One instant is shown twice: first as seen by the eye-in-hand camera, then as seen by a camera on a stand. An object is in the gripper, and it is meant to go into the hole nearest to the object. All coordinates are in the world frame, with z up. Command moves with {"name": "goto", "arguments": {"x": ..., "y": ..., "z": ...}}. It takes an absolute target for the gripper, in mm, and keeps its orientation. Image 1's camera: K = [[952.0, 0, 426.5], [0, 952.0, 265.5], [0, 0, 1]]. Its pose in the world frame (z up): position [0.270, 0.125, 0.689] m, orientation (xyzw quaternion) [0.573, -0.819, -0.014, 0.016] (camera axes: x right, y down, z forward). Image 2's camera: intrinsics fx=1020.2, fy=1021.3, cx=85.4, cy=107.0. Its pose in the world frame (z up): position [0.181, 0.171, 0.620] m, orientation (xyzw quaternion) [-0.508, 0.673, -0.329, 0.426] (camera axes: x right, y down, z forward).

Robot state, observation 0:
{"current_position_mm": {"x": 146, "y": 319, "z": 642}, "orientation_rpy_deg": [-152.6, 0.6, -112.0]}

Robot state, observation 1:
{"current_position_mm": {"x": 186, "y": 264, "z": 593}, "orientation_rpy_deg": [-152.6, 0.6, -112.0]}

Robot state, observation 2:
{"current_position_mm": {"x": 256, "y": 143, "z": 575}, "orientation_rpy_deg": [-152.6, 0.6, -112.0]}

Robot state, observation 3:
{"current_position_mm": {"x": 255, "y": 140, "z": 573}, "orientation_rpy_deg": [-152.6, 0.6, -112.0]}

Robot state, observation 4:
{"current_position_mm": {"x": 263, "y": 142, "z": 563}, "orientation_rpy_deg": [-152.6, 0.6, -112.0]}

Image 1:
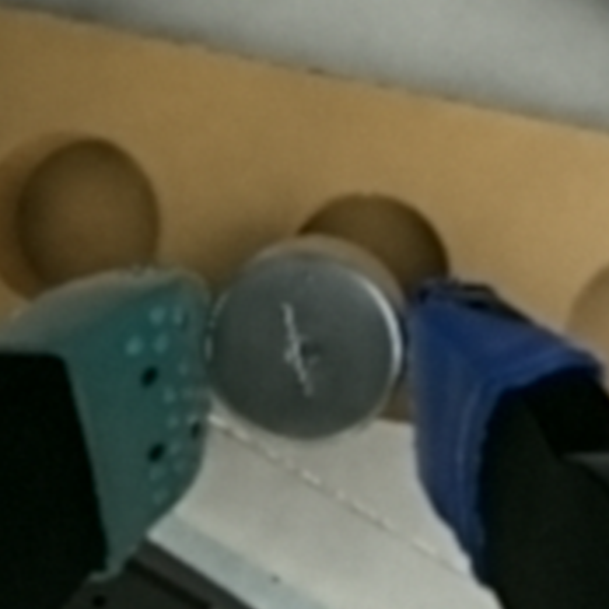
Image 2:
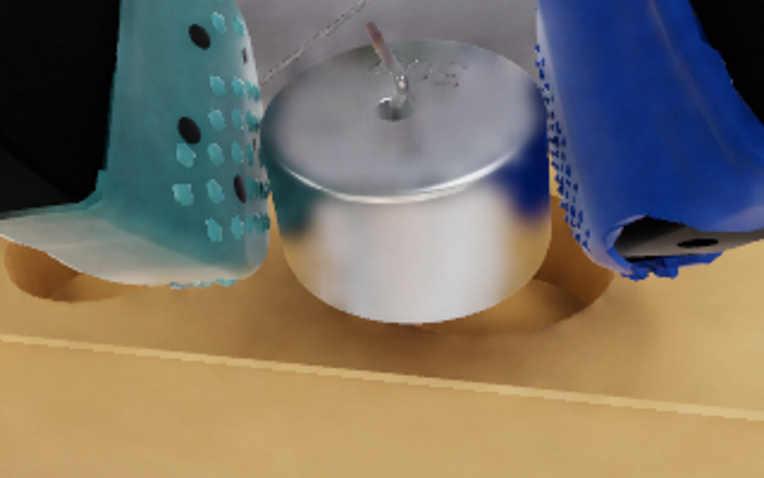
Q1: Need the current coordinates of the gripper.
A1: {"x": 263, "y": 142, "z": 563}

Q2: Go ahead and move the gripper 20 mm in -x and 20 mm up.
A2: {"name": "goto", "arguments": {"x": 243, "y": 142, "z": 583}}

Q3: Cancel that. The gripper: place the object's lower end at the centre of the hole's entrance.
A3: {"name": "goto", "arguments": {"x": 266, "y": 135, "z": 556}}
